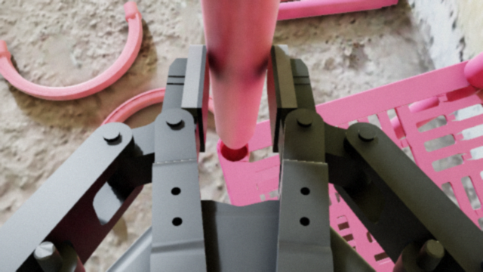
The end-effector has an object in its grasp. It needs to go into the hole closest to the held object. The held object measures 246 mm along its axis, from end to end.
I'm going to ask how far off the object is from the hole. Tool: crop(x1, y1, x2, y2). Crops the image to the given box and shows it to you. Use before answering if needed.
crop(190, 90, 290, 190)
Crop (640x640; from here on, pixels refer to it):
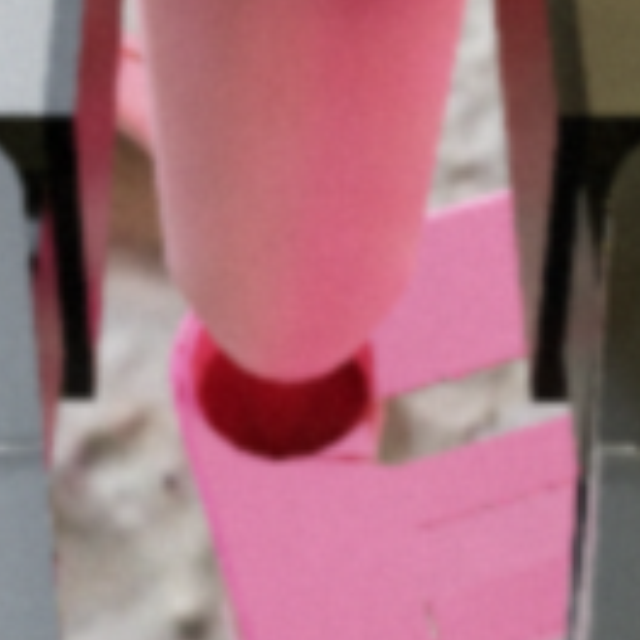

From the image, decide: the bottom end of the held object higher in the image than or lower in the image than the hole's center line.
higher

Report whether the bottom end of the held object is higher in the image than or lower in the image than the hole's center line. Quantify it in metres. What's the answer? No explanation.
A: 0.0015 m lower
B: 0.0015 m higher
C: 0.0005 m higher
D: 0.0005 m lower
B

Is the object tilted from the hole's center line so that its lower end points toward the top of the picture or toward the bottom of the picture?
down

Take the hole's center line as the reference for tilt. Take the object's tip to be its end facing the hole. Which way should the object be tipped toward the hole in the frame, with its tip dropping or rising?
rising

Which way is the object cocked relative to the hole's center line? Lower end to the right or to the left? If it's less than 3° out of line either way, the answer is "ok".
ok
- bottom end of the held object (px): x=289, y=298
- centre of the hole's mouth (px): x=282, y=370
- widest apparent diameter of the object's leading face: 171 px
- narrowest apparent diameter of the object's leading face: 164 px
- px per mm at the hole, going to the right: 8.6
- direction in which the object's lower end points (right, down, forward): [-0.02, 0.25, 0.97]

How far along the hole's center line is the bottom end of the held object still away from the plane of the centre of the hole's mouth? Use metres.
Unclear from nearly end-on: probably 0.0020 to 0.0360 m. A look from the side would help.
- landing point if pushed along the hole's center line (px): x=290, y=357
